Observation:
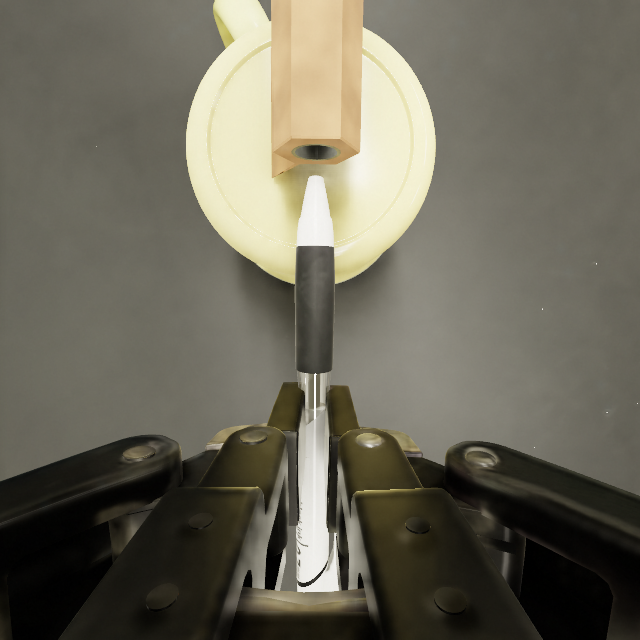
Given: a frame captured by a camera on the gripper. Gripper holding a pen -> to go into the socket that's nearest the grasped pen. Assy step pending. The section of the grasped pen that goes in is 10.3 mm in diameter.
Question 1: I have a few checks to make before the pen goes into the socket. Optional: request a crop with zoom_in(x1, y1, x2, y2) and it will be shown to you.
zoom_in(200, 110, 400, 310)
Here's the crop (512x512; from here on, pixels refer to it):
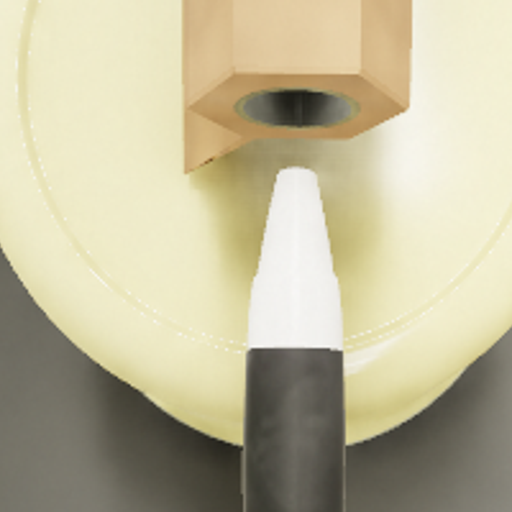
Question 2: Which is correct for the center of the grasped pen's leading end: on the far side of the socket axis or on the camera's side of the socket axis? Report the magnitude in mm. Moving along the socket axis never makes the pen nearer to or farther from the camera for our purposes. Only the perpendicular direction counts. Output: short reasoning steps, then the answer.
Leading end at [296, 172], socket at [297, 109]
Gap along the axis ≈ 5.5 mm
Pushed straight in, it lands at [296, 118]
Its miss has a component of 8.9 px away from the camera
Scale that way ≈ 3.22 px/mm
Offset = 8.9 / 3.22 = 2.8 mm
So: far side, 2.8 mm
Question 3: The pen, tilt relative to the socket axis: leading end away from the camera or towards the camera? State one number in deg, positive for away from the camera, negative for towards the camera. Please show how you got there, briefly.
If it were straight, the pen would be seen about 75° from end-on
It's seen about 76° from end-on
Its back end leans 76 - 75 = 1° away from the camera, so its leading end points towards the camera
So: -1
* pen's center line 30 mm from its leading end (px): [294, 456]
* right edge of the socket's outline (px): [351, 110]
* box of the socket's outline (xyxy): [243, 90, 351, 127]
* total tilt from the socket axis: 0°
